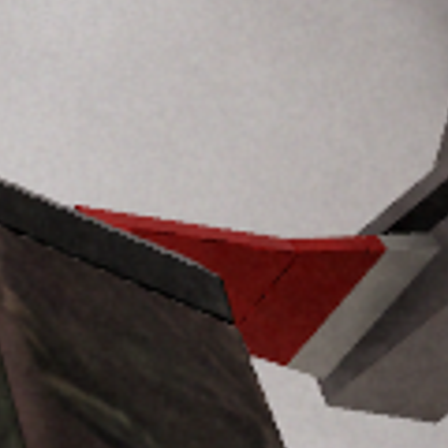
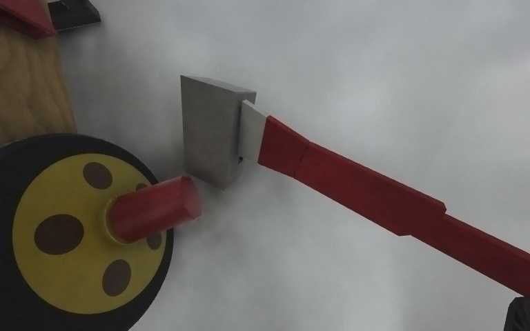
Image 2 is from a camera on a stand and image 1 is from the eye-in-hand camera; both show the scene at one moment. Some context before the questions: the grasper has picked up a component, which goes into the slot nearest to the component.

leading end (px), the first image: [376, 307]
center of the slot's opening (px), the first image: [390, 244]
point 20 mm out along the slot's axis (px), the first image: [298, 222]
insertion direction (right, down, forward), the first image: [0.77, 0.28, 0.57]
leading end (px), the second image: [241, 130]
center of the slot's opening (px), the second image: [244, 138]
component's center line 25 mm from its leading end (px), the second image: [289, 155]
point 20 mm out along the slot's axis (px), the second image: [280, 151]
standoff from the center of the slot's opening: 1.0 mm
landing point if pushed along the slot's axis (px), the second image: [239, 130]
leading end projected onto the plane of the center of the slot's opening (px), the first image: [380, 308]

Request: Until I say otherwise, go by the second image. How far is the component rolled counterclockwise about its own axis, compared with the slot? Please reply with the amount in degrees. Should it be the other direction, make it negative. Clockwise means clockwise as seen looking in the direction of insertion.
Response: 11

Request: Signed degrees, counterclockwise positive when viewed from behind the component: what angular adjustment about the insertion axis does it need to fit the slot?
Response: -11

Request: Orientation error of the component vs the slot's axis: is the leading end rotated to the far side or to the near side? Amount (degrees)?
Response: 5 deg to the far side

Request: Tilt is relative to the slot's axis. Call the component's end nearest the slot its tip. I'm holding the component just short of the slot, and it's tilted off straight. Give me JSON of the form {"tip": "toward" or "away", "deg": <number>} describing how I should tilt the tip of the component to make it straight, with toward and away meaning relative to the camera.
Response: {"tip": "toward", "deg": 5}

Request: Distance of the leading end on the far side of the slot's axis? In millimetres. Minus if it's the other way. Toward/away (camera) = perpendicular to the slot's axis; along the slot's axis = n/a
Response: -8.8

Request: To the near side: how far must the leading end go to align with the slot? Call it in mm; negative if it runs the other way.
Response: -8.8

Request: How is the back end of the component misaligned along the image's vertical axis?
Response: Tilted down

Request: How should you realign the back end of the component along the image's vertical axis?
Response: Tilt it up
